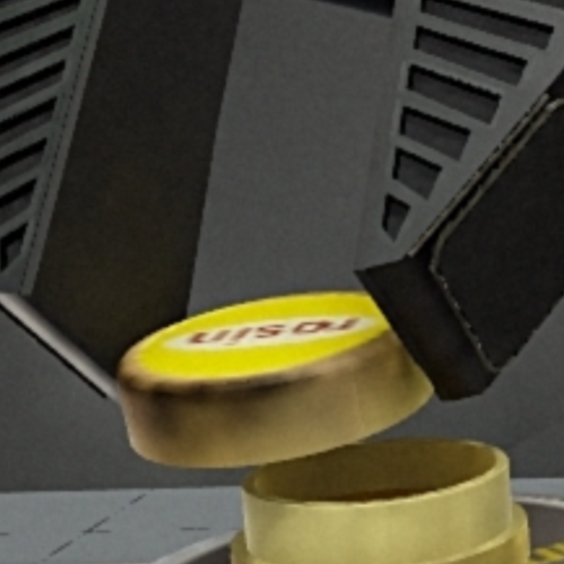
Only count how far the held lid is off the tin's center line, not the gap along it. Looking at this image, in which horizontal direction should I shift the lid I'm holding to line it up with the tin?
To the right.
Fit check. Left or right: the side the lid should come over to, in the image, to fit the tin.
Right
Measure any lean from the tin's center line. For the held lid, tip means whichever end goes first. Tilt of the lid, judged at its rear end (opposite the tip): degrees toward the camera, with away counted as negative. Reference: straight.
8°
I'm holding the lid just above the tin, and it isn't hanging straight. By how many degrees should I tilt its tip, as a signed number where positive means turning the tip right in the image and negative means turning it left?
-6°
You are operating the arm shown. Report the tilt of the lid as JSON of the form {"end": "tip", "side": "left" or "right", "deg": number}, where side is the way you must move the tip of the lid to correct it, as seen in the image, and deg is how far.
{"end": "tip", "side": "left", "deg": 6}
